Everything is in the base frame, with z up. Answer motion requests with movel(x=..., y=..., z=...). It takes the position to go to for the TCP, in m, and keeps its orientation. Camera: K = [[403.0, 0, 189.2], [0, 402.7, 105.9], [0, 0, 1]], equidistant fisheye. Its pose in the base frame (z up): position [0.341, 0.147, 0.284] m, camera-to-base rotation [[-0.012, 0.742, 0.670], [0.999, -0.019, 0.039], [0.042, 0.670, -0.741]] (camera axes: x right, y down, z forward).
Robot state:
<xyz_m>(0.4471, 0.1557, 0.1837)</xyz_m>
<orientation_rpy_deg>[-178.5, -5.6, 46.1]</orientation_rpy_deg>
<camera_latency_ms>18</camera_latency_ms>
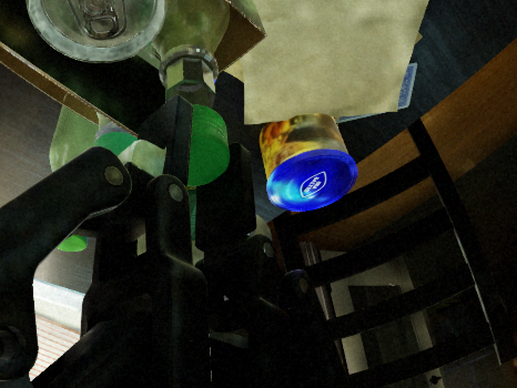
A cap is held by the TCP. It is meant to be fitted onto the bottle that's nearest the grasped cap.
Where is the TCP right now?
(0.4471, 0.1557, 0.1837)

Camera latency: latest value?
18 ms

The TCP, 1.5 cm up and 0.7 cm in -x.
movel(x=0.4401, y=0.1557, z=0.1987)
